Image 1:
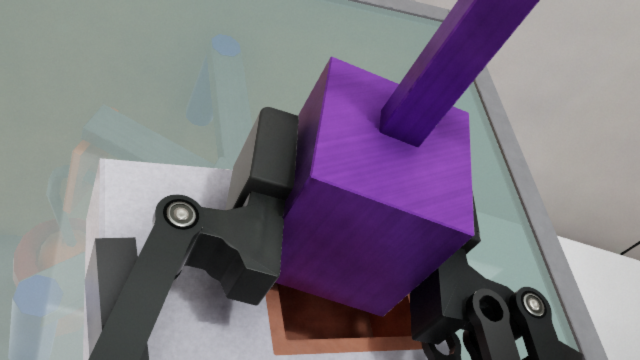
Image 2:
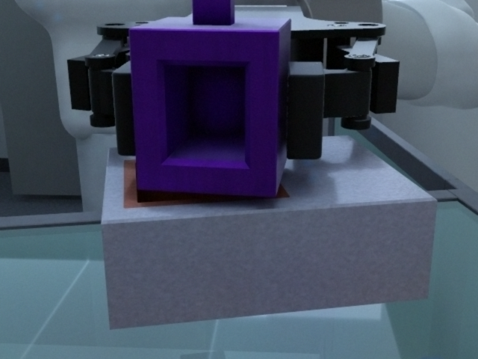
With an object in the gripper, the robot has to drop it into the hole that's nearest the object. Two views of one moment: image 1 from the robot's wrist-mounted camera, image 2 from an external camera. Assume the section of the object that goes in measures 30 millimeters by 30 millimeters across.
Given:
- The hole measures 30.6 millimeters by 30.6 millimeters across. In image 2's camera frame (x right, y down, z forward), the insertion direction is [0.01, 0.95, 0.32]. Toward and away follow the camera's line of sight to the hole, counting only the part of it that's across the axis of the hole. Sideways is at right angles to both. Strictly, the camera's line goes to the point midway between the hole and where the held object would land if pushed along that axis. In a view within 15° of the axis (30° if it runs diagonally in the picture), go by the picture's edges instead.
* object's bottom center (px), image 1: [325, 235]
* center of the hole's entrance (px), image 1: [341, 270]
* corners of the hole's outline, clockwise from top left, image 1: [265, 206], [385, 213], [418, 335], [286, 340]
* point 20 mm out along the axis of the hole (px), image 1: [383, 223]
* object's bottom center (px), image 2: [218, 172]
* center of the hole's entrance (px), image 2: [199, 176]
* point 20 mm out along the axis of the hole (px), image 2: [197, 95]
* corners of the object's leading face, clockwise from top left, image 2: [172, 151], [287, 156], [275, 197], [137, 190]
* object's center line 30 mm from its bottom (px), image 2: [217, 41]
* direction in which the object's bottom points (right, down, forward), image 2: [0.00, 0.95, 0.32]
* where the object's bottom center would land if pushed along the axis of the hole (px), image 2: [218, 184]
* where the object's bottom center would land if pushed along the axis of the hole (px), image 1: [319, 242]

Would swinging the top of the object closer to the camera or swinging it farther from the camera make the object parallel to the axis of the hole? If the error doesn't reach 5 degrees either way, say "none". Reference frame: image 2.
none

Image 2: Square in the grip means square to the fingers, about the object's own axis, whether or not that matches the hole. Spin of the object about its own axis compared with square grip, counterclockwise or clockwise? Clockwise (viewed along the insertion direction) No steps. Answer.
clockwise

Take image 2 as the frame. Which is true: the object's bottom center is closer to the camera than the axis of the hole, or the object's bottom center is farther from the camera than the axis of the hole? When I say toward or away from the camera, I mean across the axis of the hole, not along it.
closer

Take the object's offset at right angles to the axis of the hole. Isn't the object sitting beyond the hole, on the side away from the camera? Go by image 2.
No

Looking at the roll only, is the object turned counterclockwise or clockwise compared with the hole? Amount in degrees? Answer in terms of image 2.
clockwise, 19 degrees

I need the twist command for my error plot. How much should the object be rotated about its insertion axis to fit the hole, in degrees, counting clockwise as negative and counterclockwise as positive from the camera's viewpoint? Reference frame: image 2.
19°

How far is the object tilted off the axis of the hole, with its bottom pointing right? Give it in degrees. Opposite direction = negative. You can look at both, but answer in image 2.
0

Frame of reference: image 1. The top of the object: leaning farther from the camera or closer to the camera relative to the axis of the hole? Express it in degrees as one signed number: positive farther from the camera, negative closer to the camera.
0
